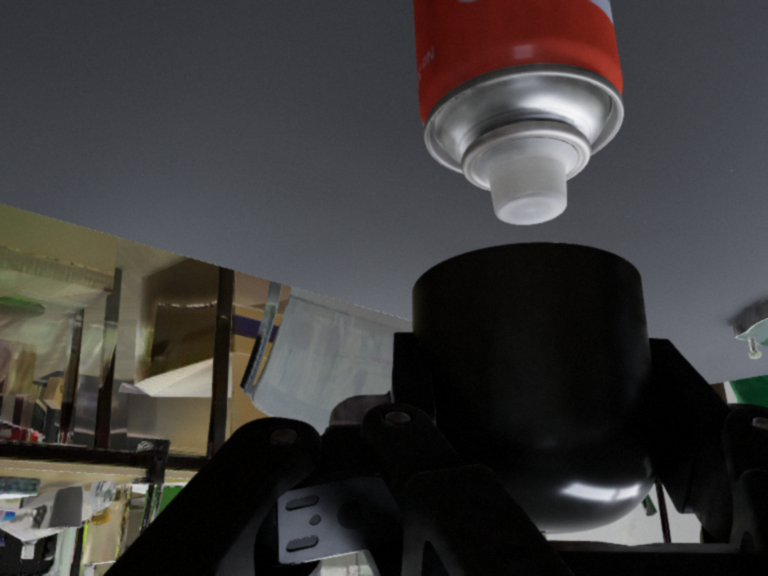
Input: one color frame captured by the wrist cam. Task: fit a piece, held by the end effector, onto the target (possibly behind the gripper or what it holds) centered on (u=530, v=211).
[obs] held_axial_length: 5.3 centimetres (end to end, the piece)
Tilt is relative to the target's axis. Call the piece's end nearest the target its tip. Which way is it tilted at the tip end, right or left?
right

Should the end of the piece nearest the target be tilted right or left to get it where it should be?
left

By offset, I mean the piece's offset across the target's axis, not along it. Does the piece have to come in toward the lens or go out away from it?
out

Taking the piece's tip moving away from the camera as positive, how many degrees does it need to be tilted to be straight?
-4°

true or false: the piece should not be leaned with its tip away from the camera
true

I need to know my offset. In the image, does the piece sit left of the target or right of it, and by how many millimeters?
Left of it, 3.7 mm

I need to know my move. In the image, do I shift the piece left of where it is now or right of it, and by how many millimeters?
Right of it, 3.7 mm

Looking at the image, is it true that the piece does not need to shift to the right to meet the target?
No
